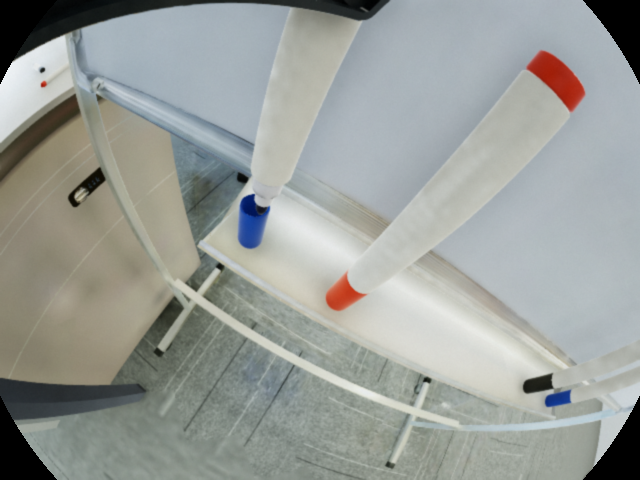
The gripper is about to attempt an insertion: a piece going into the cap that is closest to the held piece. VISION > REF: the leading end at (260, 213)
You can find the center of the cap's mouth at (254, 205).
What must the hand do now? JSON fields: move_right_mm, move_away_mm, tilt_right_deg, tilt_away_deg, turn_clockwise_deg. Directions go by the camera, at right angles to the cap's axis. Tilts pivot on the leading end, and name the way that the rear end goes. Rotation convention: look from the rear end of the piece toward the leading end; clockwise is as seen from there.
{"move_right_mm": -2.1, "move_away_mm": 4.3, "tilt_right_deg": -2, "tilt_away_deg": 2, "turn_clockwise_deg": 0}
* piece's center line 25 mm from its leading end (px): (275, 157)
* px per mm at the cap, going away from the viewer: 2.4
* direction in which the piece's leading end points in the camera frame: [-0.34, 0.45, 0.83]
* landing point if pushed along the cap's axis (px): (259, 216)
